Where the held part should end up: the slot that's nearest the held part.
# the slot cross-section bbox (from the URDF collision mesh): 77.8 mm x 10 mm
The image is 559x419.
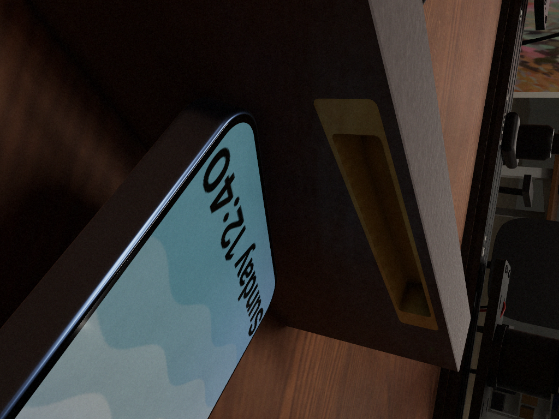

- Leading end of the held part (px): (255, 209)
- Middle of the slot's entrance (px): (391, 245)
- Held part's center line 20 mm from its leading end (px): (208, 282)
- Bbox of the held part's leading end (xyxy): [216, 92, 279, 282]
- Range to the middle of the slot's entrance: 12.7 cm
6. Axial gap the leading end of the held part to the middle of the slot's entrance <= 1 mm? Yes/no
No
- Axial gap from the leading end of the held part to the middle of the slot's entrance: 0.0107 m
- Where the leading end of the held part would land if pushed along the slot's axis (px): (273, 172)
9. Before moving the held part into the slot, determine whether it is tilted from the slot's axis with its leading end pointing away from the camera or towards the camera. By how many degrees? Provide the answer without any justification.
1° away
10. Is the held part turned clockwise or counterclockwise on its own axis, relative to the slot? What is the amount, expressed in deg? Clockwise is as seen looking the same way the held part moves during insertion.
17° clockwise
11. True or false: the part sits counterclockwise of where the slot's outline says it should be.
False.
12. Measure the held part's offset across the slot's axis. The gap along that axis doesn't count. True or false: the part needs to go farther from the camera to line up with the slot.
True
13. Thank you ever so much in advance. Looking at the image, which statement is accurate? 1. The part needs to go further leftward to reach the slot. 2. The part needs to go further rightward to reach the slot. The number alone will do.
2
